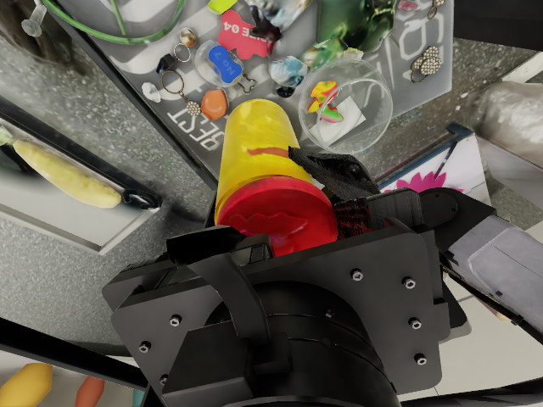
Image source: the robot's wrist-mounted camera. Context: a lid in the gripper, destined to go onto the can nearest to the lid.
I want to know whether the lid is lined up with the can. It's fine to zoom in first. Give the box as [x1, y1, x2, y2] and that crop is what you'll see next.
[170, 120, 360, 310]
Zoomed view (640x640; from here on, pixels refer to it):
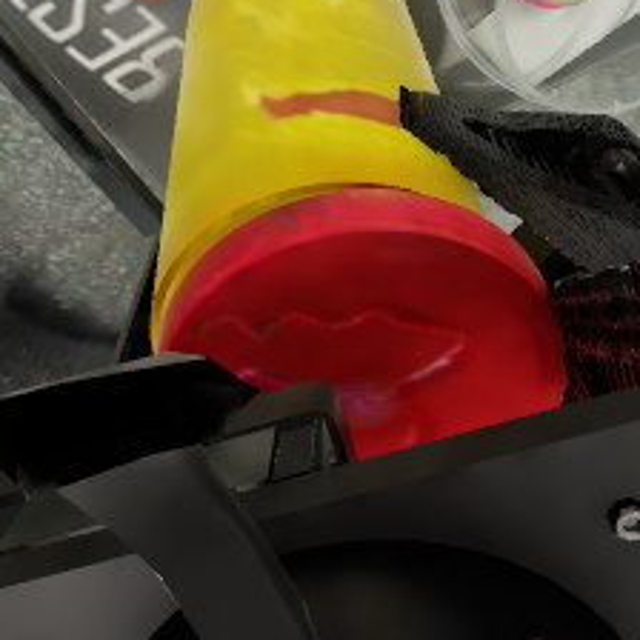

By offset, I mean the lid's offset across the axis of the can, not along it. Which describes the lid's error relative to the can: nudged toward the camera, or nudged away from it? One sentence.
It's nudged away from the camera.

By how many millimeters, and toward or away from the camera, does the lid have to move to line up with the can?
1.6 mm toward the camera.

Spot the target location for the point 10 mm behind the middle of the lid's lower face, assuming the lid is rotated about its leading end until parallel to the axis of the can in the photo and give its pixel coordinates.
(364, 397)

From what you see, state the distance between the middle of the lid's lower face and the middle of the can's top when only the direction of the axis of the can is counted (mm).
8.6 mm

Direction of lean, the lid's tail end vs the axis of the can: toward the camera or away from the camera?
toward

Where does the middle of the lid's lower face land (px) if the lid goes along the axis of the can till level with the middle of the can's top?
(354, 335)

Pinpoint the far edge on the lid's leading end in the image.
(377, 490)

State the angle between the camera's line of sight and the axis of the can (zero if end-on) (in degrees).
45°

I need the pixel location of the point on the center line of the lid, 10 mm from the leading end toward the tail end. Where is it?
(364, 394)

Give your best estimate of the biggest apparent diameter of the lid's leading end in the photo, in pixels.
397 px

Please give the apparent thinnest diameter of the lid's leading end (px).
301 px

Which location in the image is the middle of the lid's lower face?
(359, 363)

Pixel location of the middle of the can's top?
(335, 334)

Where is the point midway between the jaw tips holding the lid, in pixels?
(362, 371)

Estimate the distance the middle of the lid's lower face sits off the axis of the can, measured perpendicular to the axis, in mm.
4.6 mm
